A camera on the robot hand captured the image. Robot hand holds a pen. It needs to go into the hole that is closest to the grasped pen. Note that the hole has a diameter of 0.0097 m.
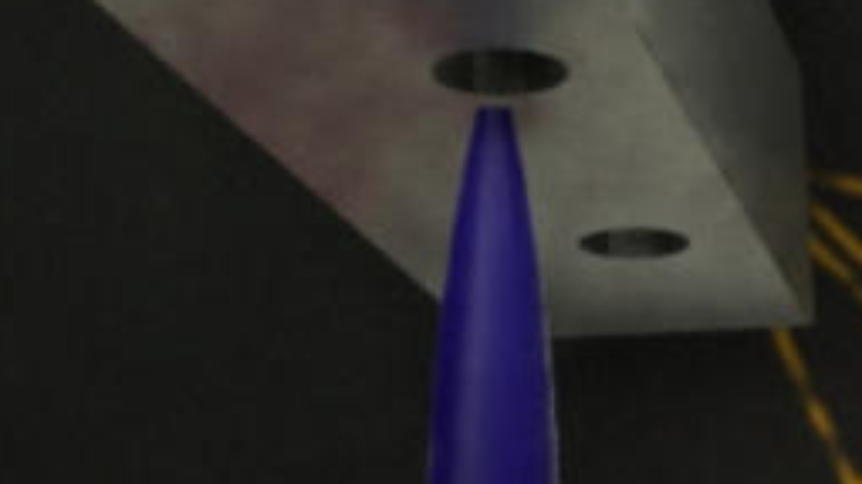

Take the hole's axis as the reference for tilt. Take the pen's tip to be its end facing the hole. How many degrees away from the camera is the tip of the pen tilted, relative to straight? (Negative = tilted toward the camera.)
-15°
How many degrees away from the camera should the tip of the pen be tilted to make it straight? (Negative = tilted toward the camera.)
15°
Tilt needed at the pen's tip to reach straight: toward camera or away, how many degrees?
Away, 15°
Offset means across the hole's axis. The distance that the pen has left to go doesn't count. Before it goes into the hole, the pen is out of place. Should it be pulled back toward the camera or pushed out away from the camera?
Pulled back
